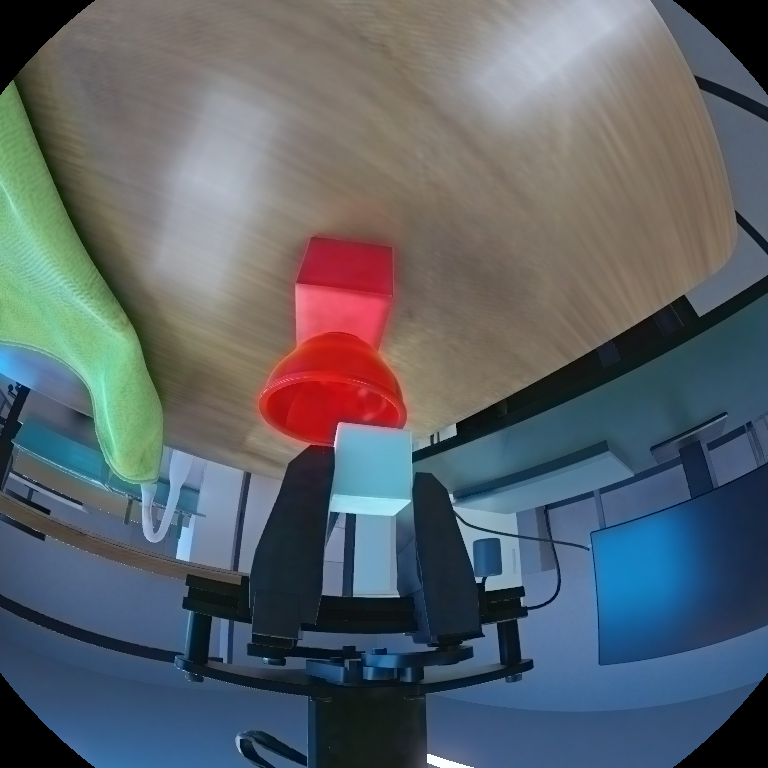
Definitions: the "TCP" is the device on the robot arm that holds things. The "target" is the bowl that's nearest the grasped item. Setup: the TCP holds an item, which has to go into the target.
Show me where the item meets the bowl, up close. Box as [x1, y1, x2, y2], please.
[140, 230, 510, 600]
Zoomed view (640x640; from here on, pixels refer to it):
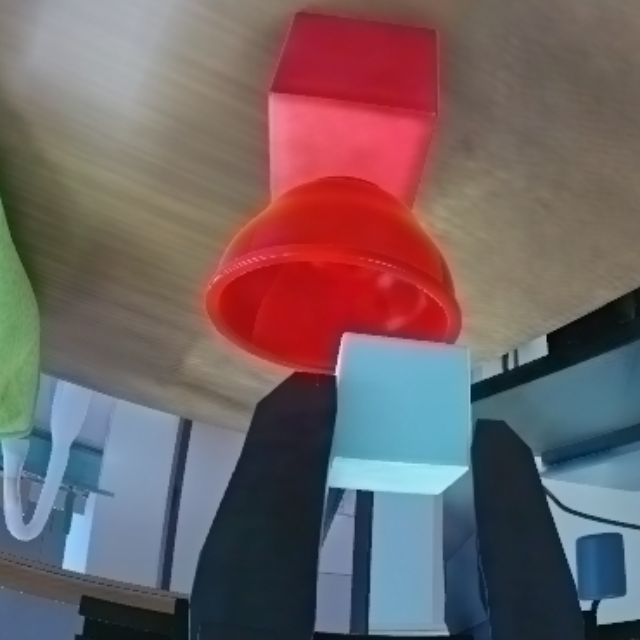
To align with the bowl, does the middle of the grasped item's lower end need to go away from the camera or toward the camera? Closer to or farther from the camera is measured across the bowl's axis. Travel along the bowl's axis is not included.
Toward
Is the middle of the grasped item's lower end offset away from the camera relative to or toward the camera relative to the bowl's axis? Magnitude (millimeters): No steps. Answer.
Away, 9.5 mm
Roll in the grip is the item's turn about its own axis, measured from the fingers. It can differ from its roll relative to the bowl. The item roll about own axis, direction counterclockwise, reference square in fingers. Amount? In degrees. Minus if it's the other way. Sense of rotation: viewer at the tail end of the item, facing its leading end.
-2
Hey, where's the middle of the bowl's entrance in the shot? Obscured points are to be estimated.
[332, 327]
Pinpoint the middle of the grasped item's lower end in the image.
[396, 363]
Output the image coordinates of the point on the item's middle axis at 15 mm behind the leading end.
[393, 437]
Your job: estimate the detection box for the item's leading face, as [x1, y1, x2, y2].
[333, 329, 470, 391]
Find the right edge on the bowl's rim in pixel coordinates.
[447, 335]
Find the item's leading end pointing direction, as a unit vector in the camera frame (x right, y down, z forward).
[0.01, -0.83, 0.56]
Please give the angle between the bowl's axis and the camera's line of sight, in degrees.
63°
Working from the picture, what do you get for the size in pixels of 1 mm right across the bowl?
5.5
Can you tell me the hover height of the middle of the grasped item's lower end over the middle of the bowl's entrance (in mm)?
2.2 mm
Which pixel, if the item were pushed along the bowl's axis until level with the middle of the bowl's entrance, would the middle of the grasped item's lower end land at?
[397, 353]
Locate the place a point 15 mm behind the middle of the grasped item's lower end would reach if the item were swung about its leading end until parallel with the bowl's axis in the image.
[394, 437]
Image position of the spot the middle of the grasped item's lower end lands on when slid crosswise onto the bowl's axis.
[330, 338]
